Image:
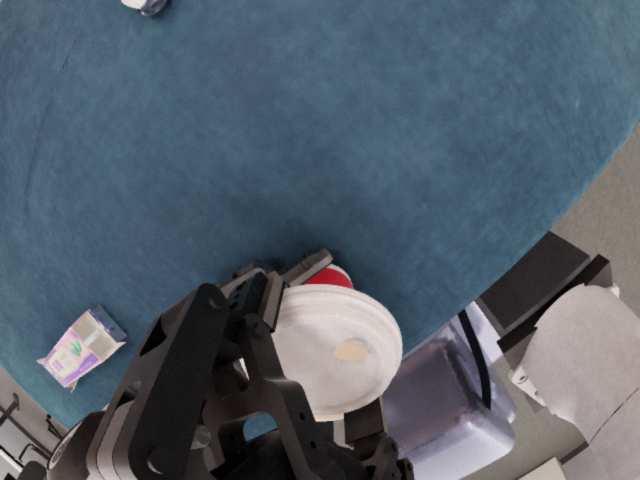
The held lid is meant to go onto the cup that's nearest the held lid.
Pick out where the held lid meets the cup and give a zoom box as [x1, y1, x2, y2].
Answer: [130, 130, 480, 480]
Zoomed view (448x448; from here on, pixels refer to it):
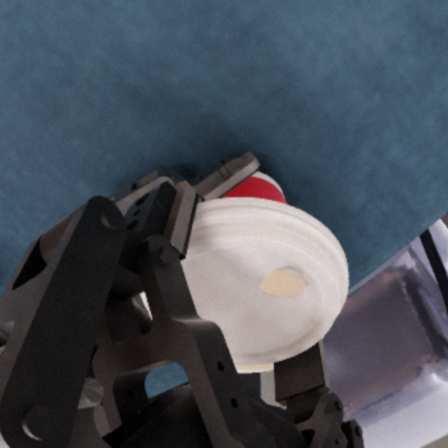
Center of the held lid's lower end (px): (242, 286)
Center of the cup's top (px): (242, 327)
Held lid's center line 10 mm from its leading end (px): (242, 304)
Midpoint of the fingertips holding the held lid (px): (241, 268)
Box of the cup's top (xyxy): [156, 262, 329, 373]
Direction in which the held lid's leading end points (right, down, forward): [0.03, -0.38, 0.92]
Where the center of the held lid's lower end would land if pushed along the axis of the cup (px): (243, 277)

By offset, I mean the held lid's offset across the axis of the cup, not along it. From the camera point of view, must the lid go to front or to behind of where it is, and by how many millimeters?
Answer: To behind, 31.2 mm

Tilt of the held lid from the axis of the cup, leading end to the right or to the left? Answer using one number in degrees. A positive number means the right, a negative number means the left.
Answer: 0

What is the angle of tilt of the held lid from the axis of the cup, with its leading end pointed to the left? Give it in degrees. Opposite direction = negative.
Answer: 0
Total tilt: 1 degree
